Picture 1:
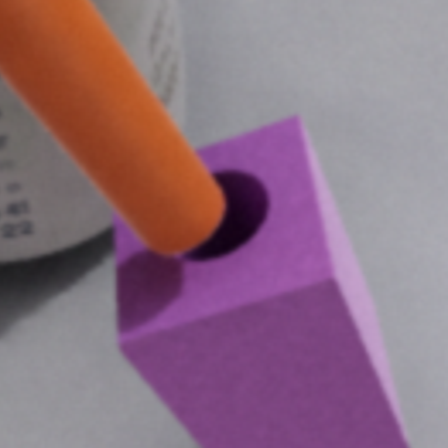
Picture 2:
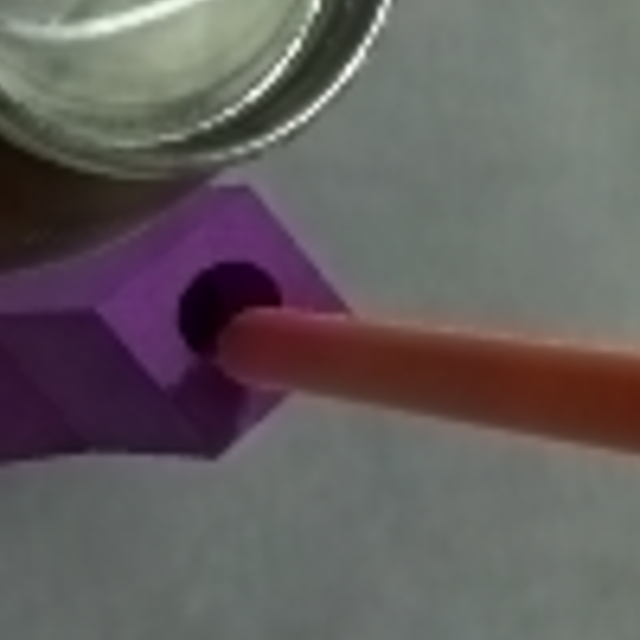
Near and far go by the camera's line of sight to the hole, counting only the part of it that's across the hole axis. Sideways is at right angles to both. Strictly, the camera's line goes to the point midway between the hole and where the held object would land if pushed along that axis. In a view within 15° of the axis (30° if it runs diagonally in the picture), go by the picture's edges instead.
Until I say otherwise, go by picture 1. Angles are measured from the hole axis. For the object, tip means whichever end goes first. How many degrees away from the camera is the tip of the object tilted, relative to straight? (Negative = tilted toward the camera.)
-3°
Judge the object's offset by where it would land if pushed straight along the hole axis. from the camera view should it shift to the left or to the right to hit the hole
to the right
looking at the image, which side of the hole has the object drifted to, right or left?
left
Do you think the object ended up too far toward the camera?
Yes
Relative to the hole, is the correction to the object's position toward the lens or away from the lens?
Away from the lens
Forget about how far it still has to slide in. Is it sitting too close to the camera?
Yes
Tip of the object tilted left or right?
Right
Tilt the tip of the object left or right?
Left
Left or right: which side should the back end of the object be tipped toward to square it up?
Right
